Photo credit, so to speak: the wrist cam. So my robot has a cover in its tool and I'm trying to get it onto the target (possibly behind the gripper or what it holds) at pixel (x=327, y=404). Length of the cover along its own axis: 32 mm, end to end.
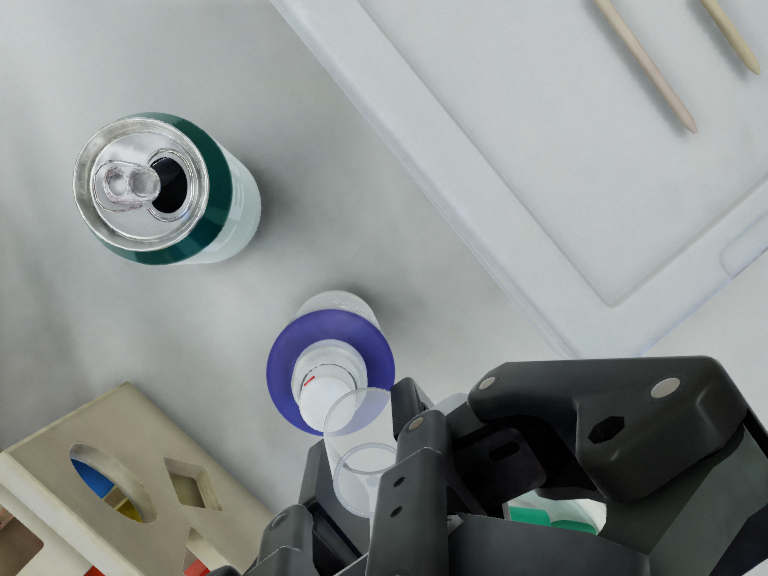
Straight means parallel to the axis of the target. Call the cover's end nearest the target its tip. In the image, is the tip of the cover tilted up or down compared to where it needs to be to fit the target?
up
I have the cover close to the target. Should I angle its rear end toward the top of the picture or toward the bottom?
Top
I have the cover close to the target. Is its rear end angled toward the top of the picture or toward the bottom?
Bottom
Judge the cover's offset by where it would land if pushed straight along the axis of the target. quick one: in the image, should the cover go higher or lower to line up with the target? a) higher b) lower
a
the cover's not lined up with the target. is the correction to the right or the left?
to the left
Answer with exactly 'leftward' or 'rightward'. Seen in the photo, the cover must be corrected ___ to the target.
leftward
